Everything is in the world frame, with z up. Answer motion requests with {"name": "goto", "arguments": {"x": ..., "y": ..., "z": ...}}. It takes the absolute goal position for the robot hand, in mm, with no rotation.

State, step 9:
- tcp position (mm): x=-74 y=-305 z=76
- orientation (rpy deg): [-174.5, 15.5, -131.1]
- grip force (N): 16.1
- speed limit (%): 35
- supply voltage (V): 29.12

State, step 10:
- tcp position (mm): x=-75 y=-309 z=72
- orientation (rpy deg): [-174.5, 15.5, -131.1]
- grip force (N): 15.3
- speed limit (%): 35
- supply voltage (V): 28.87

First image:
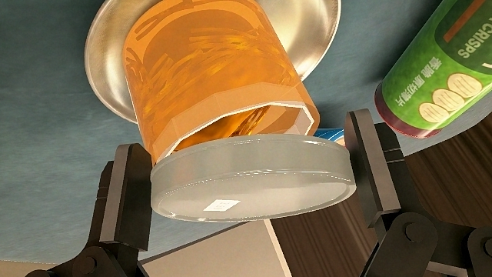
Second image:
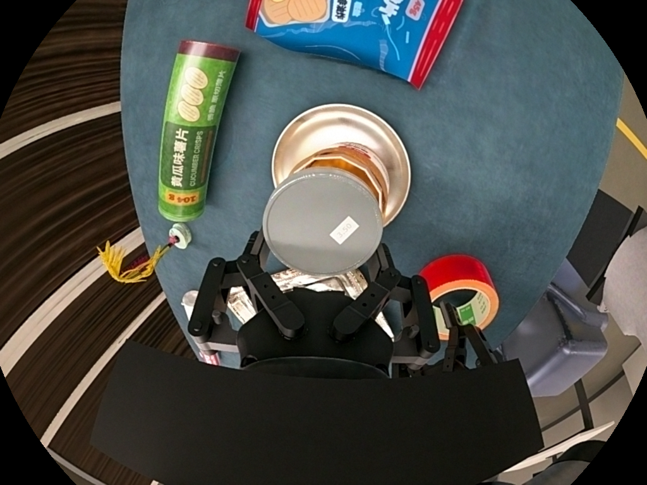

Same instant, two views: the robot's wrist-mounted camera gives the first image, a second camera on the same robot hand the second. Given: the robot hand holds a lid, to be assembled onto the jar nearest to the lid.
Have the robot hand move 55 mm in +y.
{"name": "goto", "arguments": {"x": -75, "y": -254, "z": 72}}

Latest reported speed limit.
35%

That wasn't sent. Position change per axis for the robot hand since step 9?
x=-1 y=-4 z=-4
